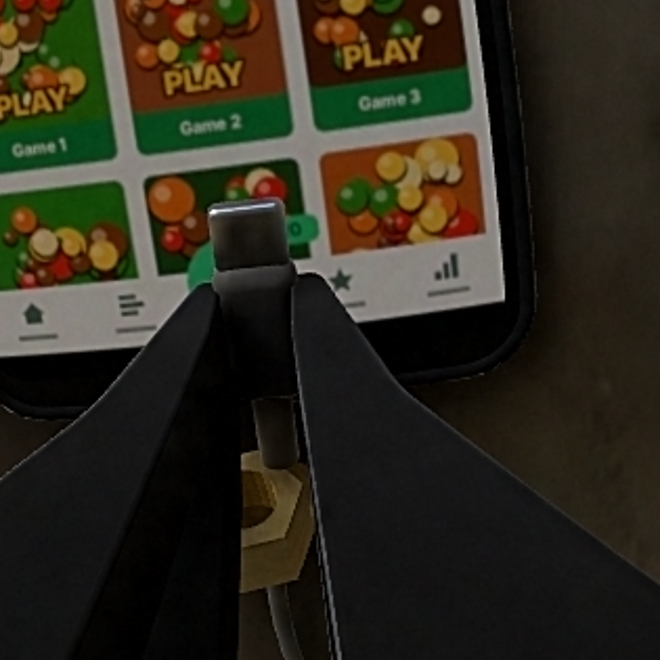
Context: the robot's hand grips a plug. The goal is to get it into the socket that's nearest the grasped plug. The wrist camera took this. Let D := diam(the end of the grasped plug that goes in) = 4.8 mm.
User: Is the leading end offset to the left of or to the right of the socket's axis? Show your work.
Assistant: Leading end at (279, 456), socket at (243, 499)
Gap along the axis ≈ 2.2 mm
Pushed straight in, it lands at (282, 465)
Its miss has a component of 47.0 px to the right
Scale that way ≈ 7.99 px/mm
Offset = 47.0 / 7.99 = 5.9 mm
So: Right
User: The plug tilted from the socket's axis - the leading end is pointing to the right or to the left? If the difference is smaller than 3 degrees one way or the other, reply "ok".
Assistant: Left
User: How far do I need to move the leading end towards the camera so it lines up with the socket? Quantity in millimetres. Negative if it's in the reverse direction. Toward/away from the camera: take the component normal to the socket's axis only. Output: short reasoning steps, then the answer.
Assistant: Leading end at (279, 456), socket at (243, 499)
Gap along the axis ≈ 2.2 mm
Pushed straight in, it lands at (282, 465)
Its miss has a component of 21.8 px further from the camera
Scale that way ≈ 6.76 px/mm
Offset = 21.8 / 6.76 = 3.2 mm
So: 3.2
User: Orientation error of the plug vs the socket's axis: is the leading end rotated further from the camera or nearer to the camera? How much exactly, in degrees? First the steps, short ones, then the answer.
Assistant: Leading end at (279, 456)
30 mm back along its center line: (252, 259)
If it were straight, that would be at (242, 309)
The difference has a component of 51.3 px further from the camera
At about 7.2 px/mm, that's 51.3 / 7.2 = 7.1 mm
Its back end leans asin(7.1 / 30) = 14° that way, so its leading end points nearer to the camera
So: 14 degrees nearer
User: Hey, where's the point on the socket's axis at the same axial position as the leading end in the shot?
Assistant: (240, 491)
